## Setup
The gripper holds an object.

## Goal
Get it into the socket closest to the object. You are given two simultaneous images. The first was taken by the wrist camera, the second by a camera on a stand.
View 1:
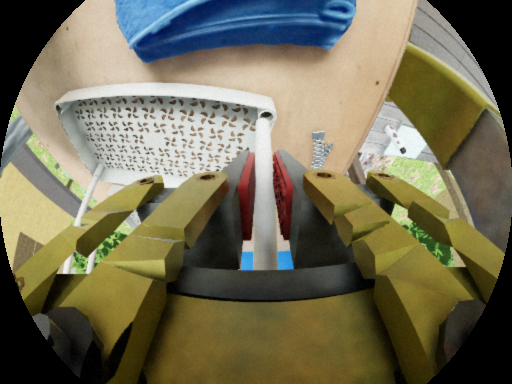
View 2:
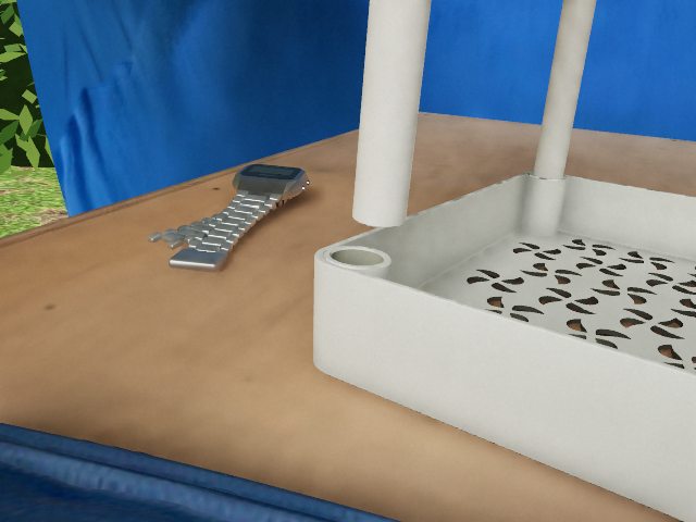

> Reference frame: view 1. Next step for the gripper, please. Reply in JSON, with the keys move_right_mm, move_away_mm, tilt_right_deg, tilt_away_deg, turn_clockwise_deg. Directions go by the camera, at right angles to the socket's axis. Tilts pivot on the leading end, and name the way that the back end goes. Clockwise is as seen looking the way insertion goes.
{"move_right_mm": 4.2, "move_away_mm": 0.1, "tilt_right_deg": 1, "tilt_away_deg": 4, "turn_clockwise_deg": 0}
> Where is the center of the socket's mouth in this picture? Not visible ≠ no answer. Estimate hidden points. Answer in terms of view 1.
[266, 117]
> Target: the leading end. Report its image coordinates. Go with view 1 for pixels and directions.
[262, 123]
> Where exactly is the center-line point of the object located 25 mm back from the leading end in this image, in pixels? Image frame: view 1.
[263, 139]
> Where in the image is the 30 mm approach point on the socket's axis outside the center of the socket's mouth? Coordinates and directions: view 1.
[268, 137]
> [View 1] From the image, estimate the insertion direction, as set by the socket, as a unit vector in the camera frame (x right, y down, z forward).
[-0.01, -0.85, 0.53]
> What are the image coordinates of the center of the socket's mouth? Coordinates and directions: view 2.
[357, 256]
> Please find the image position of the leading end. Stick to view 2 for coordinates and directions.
[378, 218]
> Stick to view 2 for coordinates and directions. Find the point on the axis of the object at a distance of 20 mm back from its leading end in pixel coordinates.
[387, 131]
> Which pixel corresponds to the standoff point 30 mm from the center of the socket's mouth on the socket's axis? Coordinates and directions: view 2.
[368, 126]
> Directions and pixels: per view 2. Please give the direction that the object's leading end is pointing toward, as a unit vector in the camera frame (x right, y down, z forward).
[-0.07, 0.92, 0.39]
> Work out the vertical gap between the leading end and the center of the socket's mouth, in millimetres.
9.7
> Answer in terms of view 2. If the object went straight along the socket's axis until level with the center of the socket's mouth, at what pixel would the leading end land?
[375, 258]
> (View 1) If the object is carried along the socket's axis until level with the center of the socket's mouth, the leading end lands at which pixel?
[262, 117]
